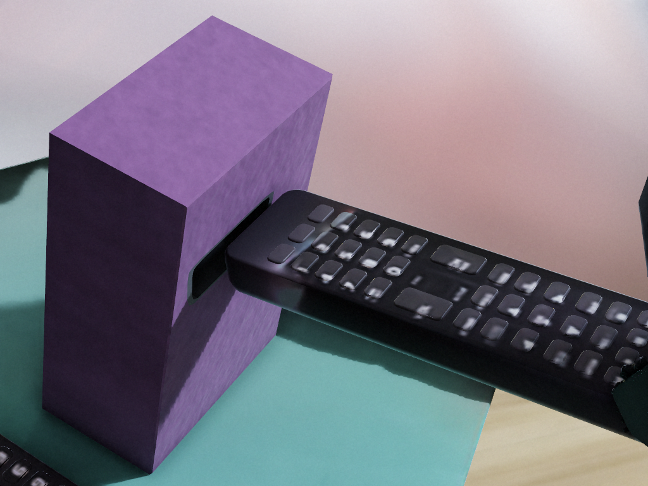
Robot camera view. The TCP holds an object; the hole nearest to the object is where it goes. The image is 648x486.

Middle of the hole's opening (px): (230, 249)
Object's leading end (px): (256, 236)
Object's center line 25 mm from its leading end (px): (318, 258)
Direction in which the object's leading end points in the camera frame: [-0.86, -0.30, 0.41]
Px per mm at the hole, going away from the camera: 1.0
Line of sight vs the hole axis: 71°
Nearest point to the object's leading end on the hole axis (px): (239, 254)
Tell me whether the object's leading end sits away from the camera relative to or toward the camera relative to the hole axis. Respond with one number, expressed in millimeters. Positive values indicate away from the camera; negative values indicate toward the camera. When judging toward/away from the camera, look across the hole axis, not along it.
+7
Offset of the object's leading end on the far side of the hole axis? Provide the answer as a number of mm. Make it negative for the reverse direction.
+7
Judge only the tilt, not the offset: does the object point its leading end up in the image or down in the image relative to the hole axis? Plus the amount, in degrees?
8° down
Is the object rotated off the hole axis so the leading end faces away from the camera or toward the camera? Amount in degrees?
10° away
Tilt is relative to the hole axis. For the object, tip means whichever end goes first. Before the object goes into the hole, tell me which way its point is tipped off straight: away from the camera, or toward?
Away
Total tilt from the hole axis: 12°
